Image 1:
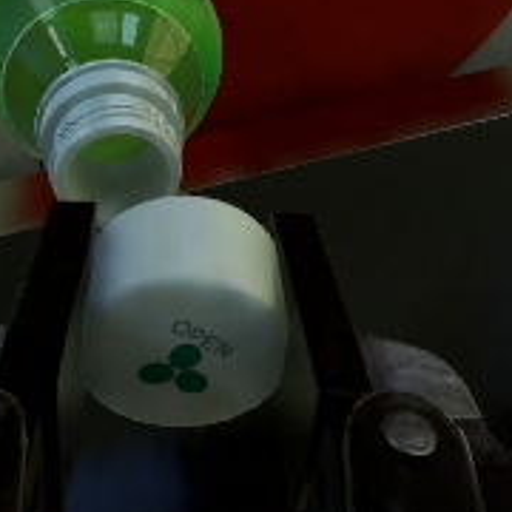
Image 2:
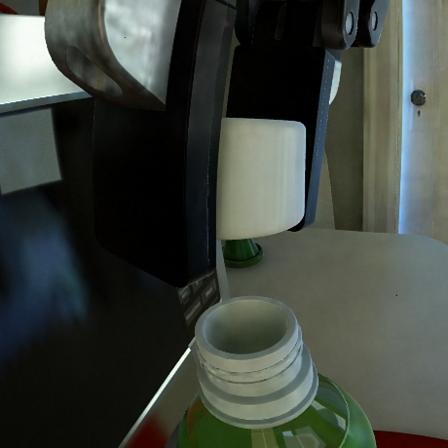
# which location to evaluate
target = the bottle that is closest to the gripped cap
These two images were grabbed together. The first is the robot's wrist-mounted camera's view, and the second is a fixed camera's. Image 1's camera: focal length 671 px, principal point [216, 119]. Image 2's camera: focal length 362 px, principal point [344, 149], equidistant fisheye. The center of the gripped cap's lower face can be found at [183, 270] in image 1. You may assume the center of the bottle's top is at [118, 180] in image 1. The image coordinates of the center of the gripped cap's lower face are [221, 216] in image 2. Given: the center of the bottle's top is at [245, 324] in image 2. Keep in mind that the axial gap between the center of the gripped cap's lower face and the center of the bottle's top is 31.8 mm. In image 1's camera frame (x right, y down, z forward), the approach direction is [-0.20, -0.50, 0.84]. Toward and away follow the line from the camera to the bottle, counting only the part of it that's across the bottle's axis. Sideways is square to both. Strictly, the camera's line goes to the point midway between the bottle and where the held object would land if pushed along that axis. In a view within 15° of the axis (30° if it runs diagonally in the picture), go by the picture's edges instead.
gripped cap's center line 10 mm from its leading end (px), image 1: [183, 318]
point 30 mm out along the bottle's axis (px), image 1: [134, 288]
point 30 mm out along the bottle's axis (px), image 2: [226, 208]
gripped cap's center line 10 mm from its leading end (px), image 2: [220, 161]
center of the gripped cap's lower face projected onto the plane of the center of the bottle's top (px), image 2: [244, 348]
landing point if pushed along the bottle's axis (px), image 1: [156, 158]

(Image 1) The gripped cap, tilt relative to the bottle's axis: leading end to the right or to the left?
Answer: right

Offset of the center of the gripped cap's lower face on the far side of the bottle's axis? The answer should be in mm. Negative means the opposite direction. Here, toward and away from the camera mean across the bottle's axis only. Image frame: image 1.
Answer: -3

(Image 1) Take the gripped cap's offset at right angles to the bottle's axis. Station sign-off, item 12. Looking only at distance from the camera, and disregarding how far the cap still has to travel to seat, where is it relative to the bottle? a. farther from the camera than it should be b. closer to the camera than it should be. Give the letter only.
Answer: b

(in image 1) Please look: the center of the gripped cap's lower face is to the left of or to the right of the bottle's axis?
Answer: right

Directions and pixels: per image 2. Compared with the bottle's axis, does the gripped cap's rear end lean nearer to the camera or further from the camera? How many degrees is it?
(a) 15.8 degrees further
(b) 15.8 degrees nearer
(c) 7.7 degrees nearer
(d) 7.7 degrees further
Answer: d

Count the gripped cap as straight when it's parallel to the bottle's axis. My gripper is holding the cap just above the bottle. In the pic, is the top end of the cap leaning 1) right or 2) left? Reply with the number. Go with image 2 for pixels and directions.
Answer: 1

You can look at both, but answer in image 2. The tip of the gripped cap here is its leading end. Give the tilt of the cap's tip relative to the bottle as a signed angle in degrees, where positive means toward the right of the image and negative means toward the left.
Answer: -6.3°
